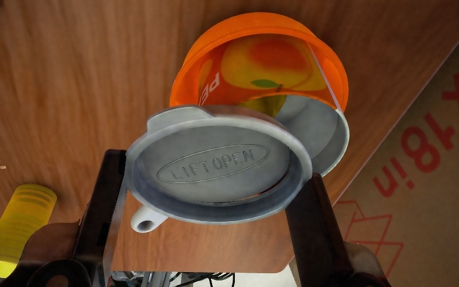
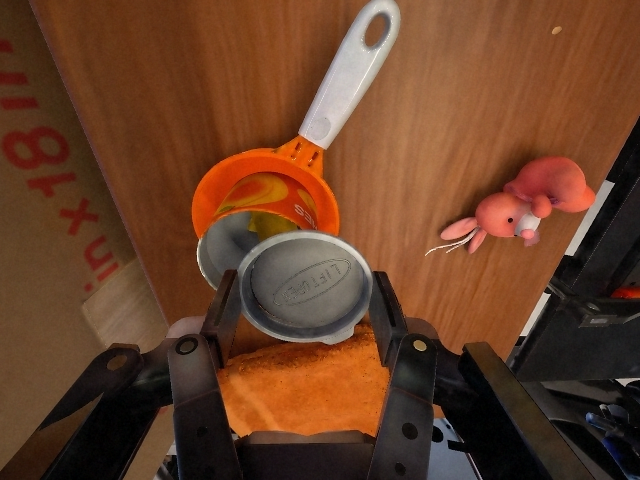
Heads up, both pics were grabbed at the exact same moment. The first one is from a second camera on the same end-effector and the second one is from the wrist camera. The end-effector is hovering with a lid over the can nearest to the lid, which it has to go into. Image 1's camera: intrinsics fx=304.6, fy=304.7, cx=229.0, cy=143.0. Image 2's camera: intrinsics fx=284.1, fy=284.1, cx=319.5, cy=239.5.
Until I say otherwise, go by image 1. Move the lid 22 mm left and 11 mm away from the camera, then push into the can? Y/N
No. That move goes the wrong way. Tilt the lid's back end 3 degrees toward the camera, pivoting on its leading end. Shift the lid 22 mm right and 11 mm away from the camera. Then guide it straight in.
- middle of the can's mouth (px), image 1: (272, 152)
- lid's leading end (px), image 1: (217, 163)
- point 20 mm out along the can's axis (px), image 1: (280, 191)
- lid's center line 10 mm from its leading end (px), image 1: (218, 185)
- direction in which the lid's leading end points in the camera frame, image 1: [-0.04, -0.76, 0.65]
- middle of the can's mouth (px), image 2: (259, 263)
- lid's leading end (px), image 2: (305, 281)
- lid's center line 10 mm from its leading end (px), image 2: (305, 294)
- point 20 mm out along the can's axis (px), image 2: (253, 289)
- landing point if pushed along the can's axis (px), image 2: (305, 267)
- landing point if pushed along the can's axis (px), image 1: (216, 141)

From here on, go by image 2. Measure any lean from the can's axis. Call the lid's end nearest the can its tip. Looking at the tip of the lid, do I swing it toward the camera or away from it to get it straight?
Toward
